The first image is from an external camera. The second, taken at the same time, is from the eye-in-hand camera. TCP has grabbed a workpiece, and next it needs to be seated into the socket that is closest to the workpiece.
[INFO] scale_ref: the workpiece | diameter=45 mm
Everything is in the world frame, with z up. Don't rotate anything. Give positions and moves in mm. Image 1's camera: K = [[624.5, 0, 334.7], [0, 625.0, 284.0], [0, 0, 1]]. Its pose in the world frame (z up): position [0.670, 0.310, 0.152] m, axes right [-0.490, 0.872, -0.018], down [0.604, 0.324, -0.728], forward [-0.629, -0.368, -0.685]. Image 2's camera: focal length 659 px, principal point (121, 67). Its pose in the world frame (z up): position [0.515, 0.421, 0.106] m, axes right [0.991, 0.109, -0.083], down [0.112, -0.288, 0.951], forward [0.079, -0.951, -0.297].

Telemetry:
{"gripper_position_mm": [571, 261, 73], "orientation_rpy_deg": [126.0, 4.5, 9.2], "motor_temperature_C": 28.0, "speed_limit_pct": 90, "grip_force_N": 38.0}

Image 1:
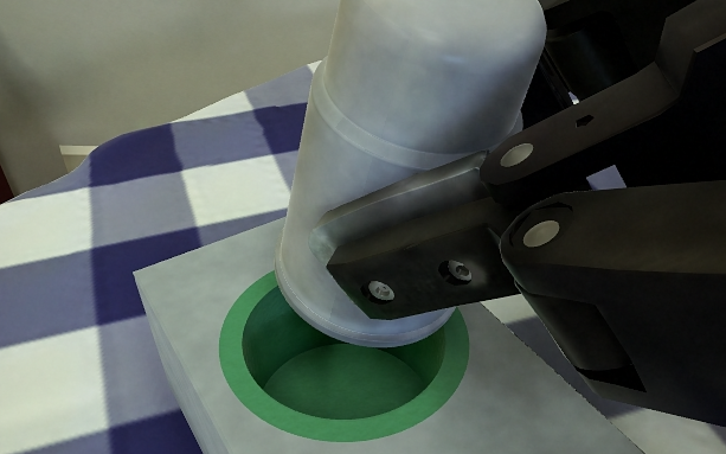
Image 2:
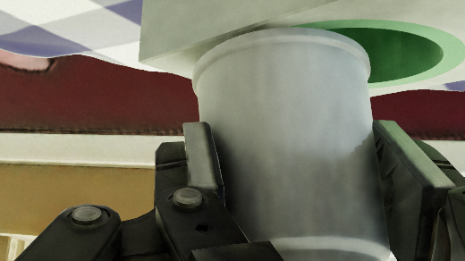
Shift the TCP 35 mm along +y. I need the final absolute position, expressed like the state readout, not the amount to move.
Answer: [571, 296, 73]
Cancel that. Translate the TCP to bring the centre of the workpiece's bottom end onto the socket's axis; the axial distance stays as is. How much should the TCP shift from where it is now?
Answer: [17, 3, 0]
